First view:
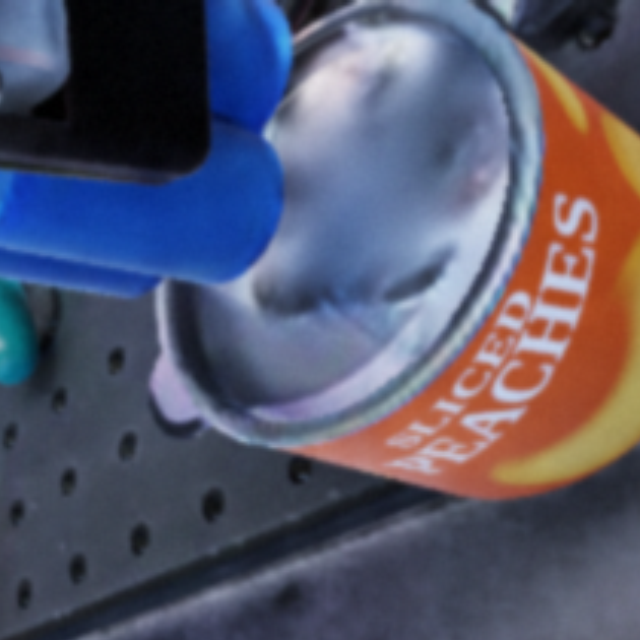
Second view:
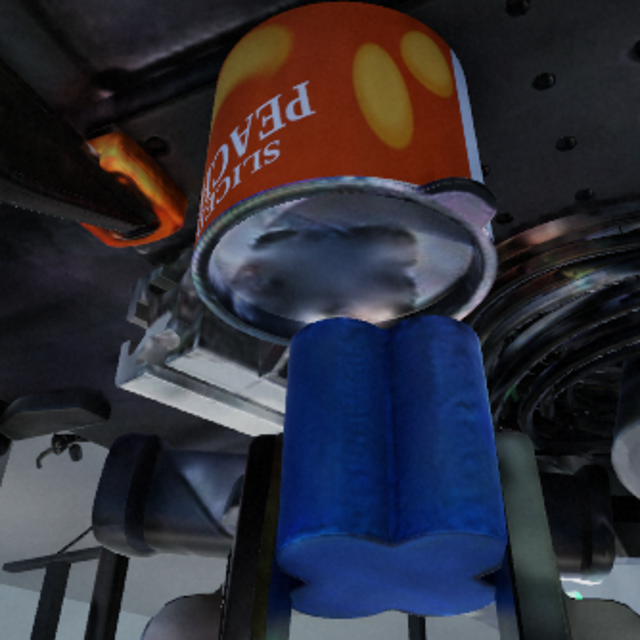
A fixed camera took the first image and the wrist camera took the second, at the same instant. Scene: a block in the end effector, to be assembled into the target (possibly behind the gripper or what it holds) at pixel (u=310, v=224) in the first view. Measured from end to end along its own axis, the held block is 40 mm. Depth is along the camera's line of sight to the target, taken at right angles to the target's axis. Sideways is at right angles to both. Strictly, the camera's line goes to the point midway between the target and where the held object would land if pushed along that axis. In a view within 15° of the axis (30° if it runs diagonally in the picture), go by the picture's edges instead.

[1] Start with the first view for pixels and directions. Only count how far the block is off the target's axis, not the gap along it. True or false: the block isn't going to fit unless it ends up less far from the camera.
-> True

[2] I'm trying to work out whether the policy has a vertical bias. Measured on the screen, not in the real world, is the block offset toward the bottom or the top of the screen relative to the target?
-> Top

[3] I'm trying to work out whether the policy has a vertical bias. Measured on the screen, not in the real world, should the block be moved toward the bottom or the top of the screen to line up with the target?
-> Bottom

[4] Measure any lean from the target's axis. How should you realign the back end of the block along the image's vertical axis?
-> Tilt it up
